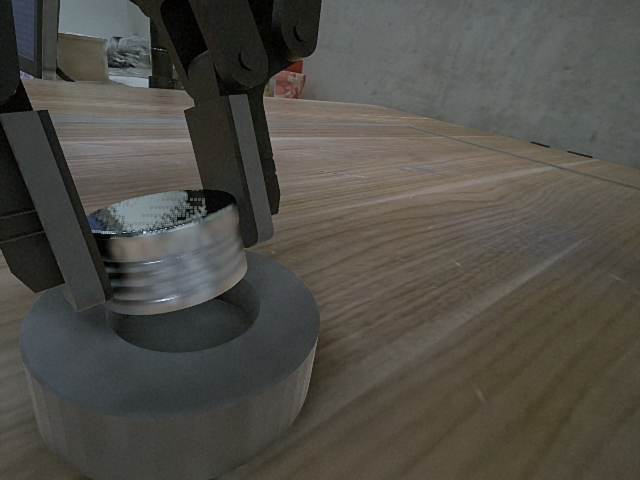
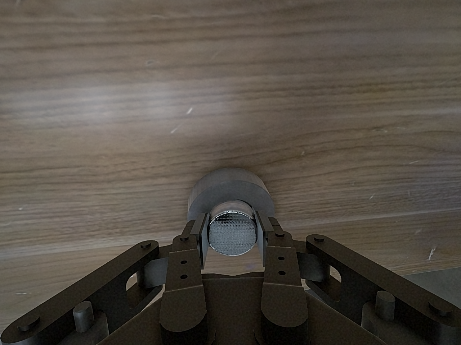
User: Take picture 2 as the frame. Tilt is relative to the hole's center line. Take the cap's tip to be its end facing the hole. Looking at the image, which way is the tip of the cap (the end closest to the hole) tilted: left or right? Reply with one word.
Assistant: right
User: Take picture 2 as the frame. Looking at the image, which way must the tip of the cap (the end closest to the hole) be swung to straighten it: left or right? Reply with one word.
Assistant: left
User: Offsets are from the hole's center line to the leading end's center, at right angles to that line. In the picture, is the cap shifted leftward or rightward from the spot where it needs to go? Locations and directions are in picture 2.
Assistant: It's shifted leftward.
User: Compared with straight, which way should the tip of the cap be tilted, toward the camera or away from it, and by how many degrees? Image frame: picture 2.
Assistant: Toward the camera, 13°
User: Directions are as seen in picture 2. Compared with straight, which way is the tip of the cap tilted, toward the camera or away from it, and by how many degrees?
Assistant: Away from the camera, 13°
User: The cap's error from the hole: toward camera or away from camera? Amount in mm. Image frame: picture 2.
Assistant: Toward camera, 4 mm.
